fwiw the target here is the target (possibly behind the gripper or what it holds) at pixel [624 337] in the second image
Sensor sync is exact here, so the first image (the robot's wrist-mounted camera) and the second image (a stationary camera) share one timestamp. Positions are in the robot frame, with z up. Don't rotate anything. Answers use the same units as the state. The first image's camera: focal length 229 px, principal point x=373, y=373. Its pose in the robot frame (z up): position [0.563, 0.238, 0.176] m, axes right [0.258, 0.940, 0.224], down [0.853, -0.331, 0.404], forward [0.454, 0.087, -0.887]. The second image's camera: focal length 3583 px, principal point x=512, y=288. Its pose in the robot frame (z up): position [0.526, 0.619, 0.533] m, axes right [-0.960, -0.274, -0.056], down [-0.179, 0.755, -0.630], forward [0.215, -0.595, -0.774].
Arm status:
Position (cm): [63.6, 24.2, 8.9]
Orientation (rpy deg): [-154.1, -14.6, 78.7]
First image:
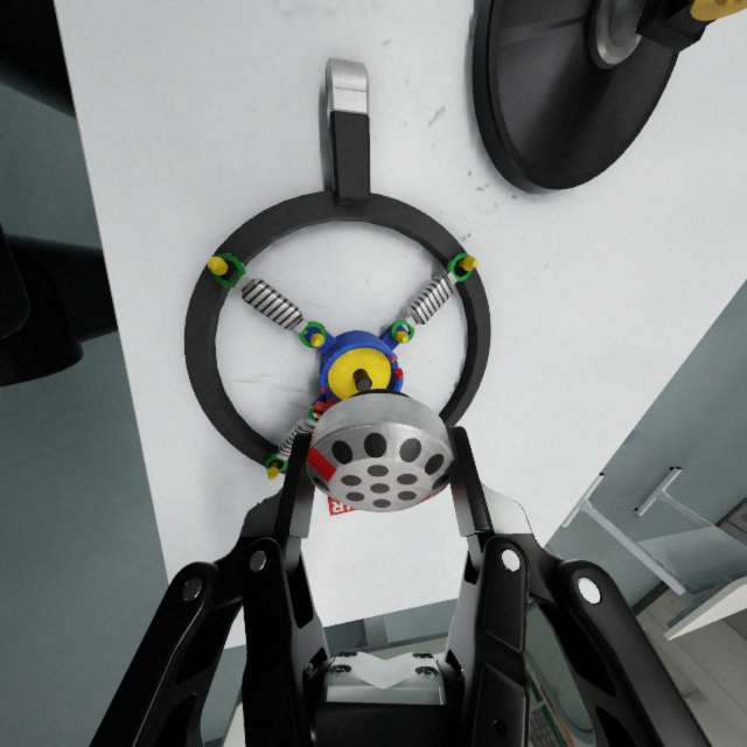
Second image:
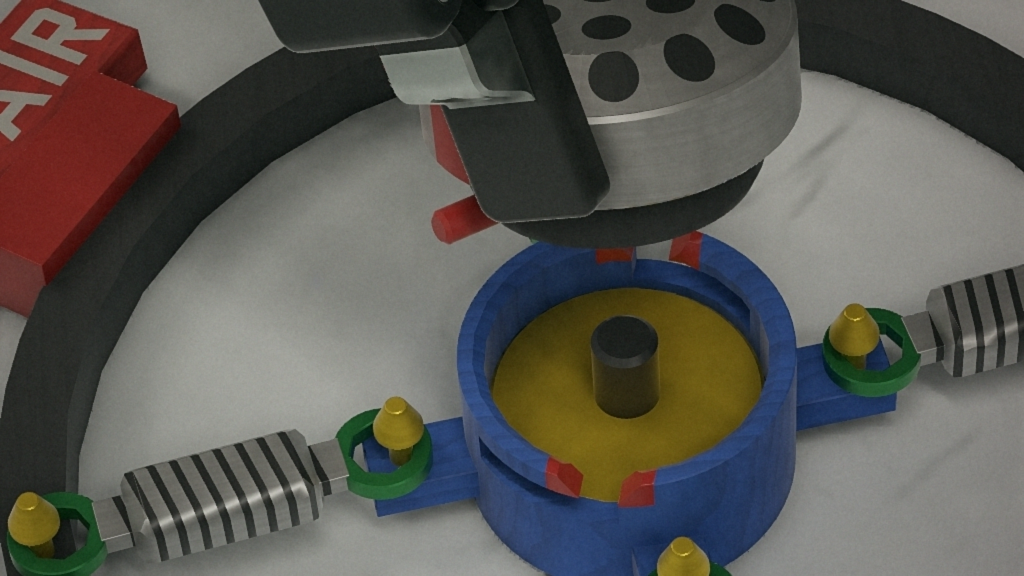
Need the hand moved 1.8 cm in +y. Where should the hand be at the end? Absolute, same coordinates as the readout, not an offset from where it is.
[63.6, 26.0, 8.9]

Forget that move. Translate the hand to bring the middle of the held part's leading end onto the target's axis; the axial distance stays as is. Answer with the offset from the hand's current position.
[0.0, 0.0, 0.0]
